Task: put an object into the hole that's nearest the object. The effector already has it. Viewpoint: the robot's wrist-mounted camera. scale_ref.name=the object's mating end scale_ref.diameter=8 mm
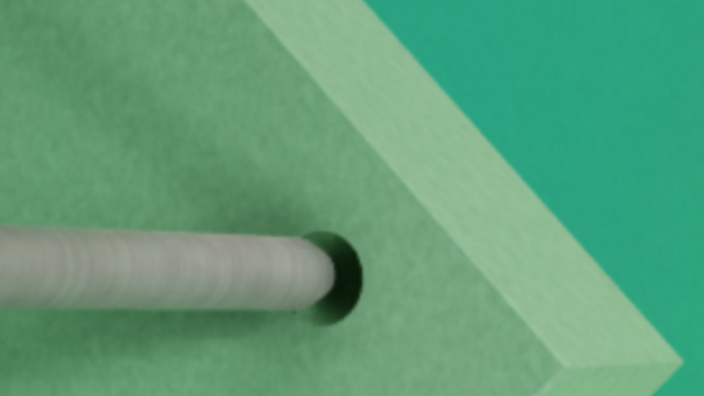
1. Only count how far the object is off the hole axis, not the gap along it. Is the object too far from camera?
No

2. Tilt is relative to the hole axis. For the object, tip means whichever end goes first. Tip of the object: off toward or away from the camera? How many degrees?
Toward, 9°

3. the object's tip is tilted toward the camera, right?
yes
